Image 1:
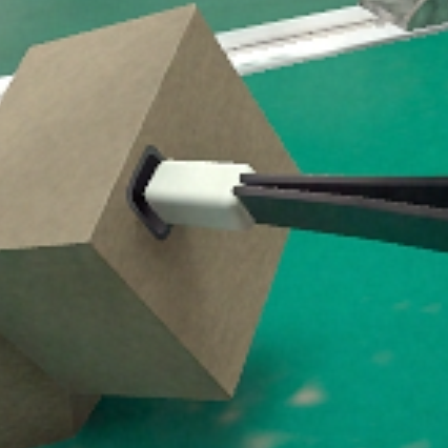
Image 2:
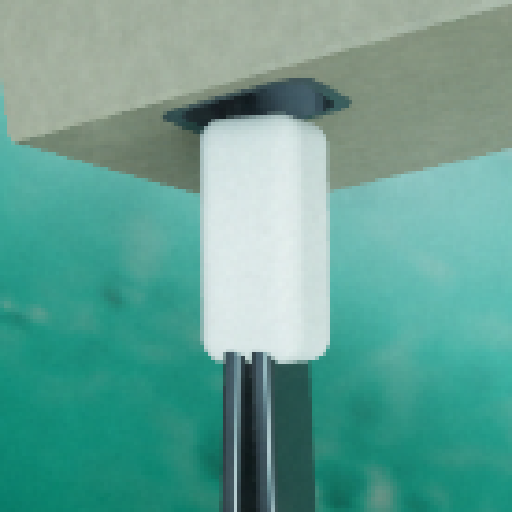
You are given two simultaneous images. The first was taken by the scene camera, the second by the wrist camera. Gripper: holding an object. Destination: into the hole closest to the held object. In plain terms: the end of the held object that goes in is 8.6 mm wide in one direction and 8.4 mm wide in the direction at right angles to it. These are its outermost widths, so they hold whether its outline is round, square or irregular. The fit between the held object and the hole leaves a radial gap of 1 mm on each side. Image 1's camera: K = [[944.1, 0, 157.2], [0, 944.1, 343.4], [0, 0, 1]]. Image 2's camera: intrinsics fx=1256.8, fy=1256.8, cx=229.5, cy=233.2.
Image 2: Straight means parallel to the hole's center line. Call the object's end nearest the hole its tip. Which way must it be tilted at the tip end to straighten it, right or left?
left

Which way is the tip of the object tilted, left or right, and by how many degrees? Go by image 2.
Right, 8 degrees

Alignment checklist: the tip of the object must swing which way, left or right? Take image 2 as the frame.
left

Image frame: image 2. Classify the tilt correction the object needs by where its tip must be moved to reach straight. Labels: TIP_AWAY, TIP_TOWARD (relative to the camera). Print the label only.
TIP_AWAY
